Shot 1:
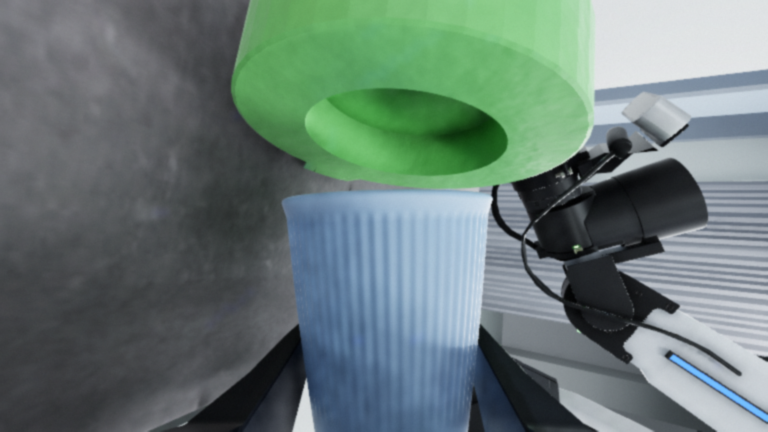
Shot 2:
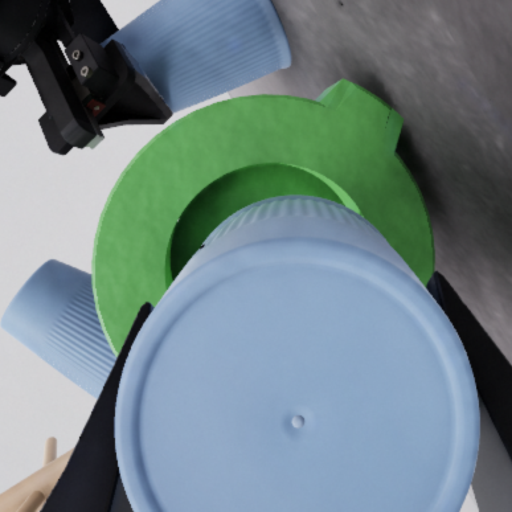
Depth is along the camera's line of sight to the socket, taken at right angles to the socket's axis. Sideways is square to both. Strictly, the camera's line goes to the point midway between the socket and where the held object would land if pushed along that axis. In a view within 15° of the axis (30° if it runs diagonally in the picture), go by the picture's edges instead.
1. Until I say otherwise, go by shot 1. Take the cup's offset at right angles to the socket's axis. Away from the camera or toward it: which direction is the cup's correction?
Away from the camera.
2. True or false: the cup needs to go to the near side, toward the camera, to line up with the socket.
False
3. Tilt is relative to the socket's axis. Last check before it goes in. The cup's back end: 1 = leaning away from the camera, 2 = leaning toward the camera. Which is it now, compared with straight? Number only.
1
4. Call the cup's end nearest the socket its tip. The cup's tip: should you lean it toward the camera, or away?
away
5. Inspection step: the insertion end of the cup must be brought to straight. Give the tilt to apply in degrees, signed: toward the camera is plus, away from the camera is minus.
-9°
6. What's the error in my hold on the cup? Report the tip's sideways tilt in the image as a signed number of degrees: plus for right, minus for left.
-8°
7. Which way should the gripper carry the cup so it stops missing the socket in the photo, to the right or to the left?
It should carry it to the right.
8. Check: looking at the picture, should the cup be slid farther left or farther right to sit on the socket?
Farther right
